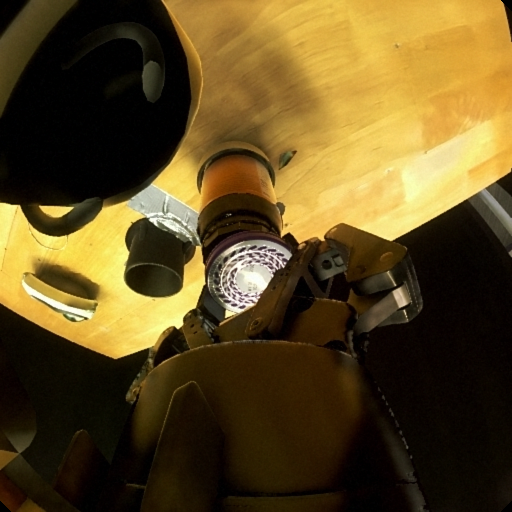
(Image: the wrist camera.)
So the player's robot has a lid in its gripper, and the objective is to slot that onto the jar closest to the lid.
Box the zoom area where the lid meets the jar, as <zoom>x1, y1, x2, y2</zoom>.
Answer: <zoom>160, 180, 350, 370</zoom>
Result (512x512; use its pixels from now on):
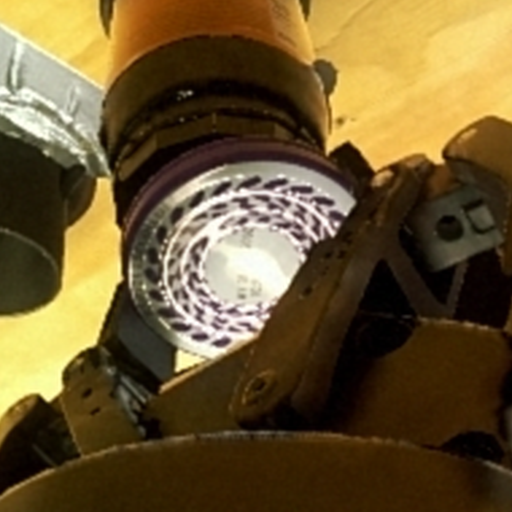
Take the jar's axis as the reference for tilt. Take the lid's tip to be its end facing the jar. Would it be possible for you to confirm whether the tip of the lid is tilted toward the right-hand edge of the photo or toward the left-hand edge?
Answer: It is tilted toward the left-hand edge.
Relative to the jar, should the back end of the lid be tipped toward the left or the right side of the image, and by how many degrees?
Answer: Toward the left side, 4 degrees
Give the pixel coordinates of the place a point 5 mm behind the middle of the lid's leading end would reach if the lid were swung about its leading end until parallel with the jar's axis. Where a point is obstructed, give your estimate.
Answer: (249, 265)
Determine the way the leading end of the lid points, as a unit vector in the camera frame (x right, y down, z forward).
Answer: [-0.15, -0.52, 0.84]
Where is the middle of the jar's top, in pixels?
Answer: (222, 213)
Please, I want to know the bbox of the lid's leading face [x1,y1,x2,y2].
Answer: [119, 134, 369, 343]
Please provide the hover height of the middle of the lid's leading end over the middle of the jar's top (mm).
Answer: 15
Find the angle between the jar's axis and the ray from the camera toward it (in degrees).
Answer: 49
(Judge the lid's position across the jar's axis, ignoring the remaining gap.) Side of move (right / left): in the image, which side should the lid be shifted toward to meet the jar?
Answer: Left
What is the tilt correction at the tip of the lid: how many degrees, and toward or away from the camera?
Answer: 16° toward the camera
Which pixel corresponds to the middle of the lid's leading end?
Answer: (247, 250)
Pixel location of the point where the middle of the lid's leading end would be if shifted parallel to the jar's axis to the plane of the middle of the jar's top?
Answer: (243, 208)
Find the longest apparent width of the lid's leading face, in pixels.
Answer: 253
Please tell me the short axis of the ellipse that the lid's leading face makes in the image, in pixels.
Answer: 205
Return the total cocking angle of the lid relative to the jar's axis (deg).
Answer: 17
